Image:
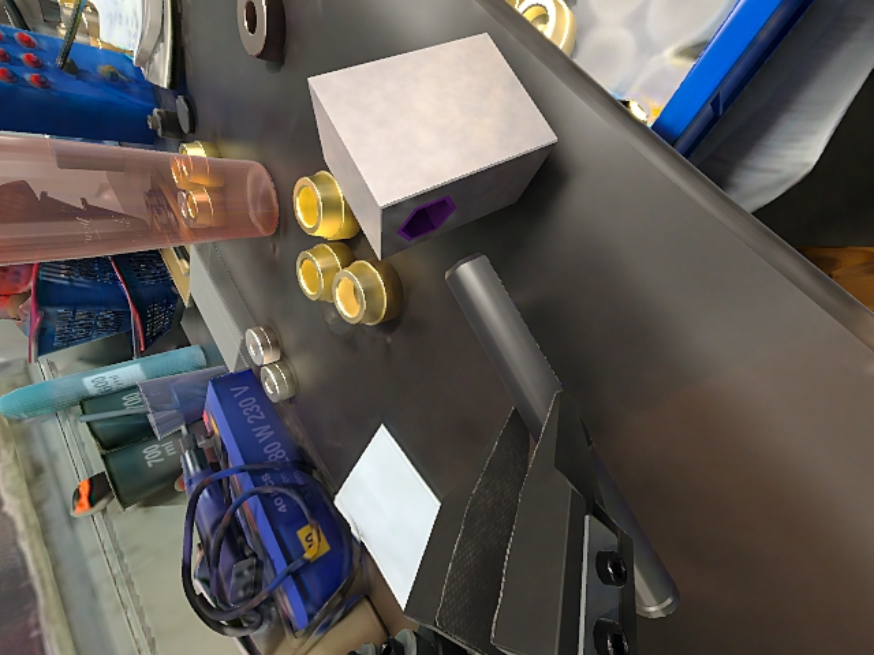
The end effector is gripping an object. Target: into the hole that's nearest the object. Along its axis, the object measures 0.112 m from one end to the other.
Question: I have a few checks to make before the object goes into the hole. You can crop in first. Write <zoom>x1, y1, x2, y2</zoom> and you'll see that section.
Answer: <zoom>340, 110, 640, 410</zoom>
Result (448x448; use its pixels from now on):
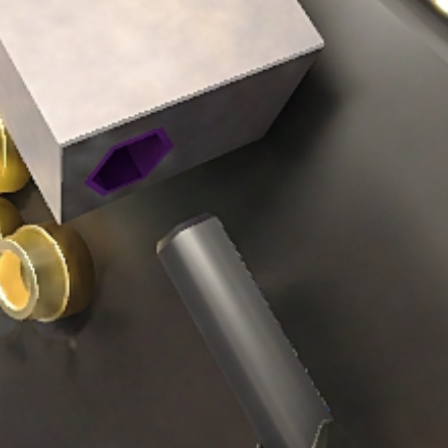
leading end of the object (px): [185, 230]
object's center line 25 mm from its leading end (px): [241, 329]
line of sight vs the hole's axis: 66°
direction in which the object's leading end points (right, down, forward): [-0.47, -0.87, 0.14]
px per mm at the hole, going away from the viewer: 1.8
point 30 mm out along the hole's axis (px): [195, 277]
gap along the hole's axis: 19.8 mm
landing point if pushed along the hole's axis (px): [142, 156]

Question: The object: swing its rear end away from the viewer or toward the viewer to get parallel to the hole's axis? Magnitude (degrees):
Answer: 1° away

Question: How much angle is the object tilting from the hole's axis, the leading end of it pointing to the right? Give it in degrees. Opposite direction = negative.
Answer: 1

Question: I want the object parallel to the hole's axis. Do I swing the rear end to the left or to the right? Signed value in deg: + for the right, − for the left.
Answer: 1
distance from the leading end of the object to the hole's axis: 3.2 mm
